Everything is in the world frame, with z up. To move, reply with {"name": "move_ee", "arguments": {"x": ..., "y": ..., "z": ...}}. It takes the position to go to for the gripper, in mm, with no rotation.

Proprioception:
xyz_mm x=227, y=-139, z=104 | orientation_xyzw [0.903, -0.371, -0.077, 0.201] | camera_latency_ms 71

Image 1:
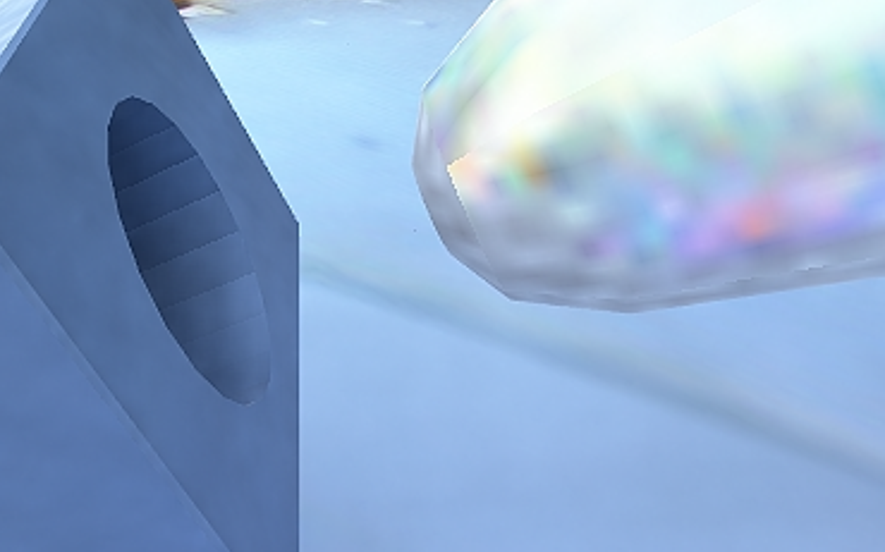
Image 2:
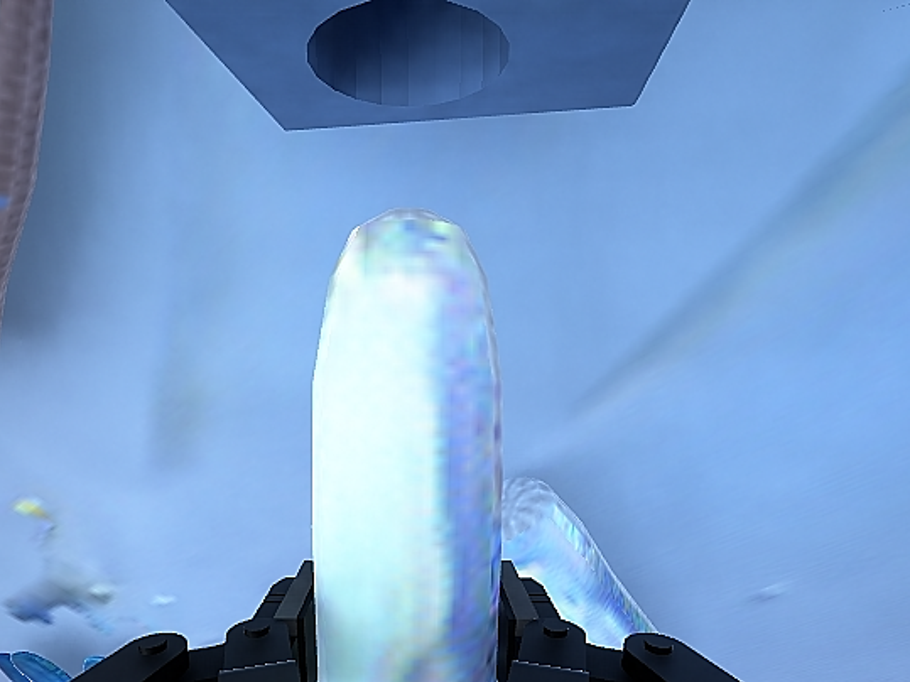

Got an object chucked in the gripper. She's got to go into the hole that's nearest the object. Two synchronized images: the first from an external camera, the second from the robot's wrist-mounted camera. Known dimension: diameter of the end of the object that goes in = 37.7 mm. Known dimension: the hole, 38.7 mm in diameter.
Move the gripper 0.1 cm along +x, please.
{"name": "move_ee", "arguments": {"x": 228, "y": -139, "z": 104}}
